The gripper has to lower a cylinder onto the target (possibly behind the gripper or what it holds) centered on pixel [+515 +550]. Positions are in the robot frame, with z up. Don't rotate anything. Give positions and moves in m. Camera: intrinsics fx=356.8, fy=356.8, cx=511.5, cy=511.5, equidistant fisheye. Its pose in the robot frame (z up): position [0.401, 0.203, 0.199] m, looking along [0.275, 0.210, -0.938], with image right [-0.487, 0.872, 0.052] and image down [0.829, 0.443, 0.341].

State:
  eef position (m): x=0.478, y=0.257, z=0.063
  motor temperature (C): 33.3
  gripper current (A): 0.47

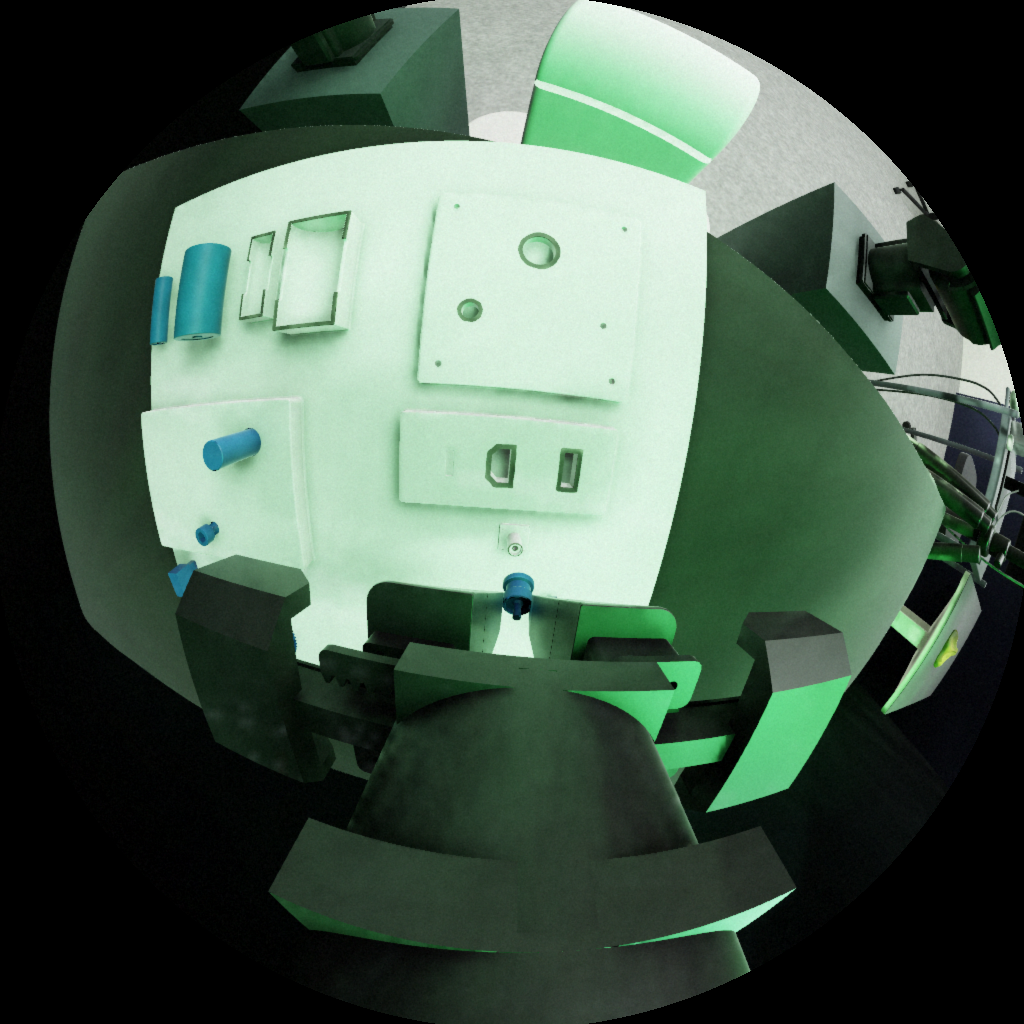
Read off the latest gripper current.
0.47 A
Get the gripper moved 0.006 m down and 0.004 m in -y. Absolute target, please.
x=0.478, y=0.253, z=0.057
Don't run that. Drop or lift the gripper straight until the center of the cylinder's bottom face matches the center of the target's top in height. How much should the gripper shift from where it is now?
x=0.000, y=0.000, z=-0.031
